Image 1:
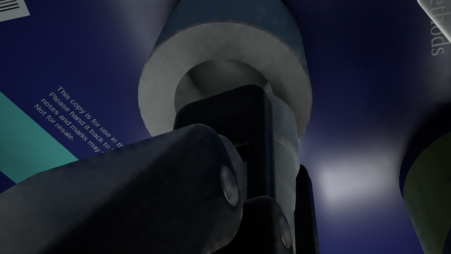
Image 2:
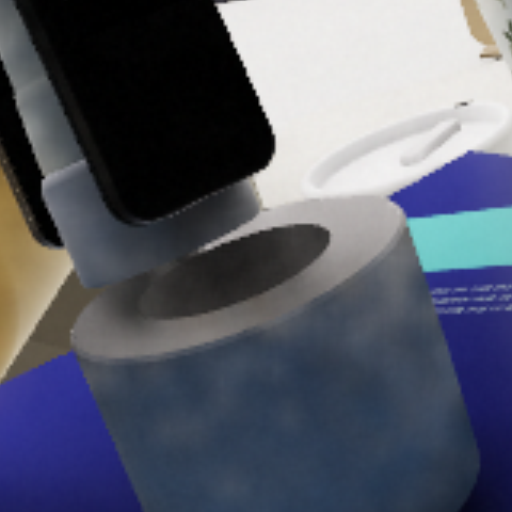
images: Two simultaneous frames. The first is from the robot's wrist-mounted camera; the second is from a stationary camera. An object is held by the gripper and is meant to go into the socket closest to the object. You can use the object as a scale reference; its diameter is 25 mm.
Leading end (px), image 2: (173, 249)
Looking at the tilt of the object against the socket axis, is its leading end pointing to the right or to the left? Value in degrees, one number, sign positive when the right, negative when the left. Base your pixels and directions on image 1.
-1.8
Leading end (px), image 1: (246, 127)
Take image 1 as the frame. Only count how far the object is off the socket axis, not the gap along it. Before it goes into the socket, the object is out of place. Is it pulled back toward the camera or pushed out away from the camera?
Pushed out
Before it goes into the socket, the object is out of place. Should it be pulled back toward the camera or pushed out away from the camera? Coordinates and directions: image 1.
Pulled back
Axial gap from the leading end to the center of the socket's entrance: 4.4 mm
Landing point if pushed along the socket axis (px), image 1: (247, 118)
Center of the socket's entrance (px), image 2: (233, 269)
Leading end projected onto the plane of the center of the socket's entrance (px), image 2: (185, 280)
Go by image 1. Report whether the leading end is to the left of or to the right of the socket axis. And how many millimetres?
Right, 6.3 mm
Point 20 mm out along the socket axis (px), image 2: (175, 123)
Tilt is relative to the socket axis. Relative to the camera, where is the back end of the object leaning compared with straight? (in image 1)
Away from the camera
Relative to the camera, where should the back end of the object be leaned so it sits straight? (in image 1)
Toward the camera
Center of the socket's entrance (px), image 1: (224, 104)
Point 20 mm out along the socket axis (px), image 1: (218, 146)
